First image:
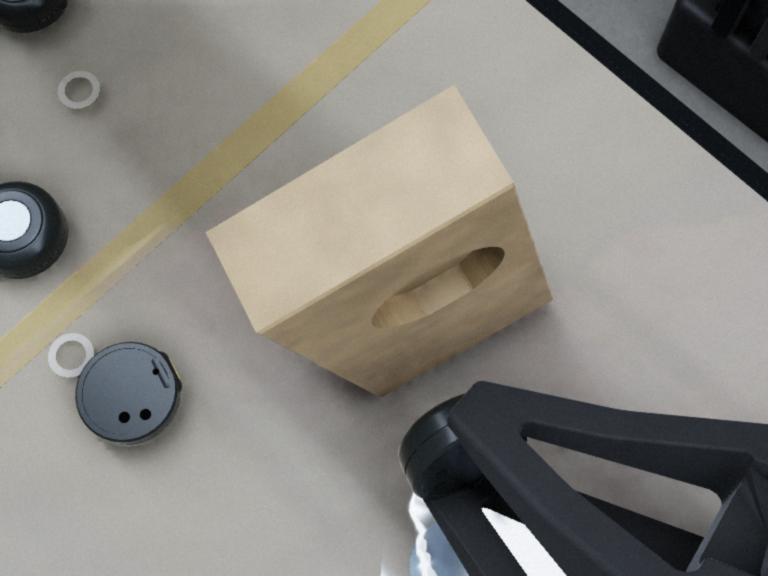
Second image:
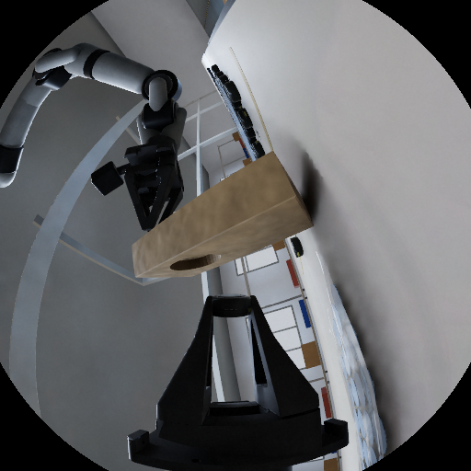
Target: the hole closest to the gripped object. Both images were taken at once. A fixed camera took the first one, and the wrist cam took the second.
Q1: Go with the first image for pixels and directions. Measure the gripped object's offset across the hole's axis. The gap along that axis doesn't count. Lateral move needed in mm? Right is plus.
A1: 13 mm

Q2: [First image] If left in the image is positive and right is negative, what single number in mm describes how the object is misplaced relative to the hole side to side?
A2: +13 mm

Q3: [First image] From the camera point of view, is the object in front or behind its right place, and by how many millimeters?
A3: Behind, 12 mm

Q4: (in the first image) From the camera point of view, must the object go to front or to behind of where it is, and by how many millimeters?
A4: To front, 12 mm

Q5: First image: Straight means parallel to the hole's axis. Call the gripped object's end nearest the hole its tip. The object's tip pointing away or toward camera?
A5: away
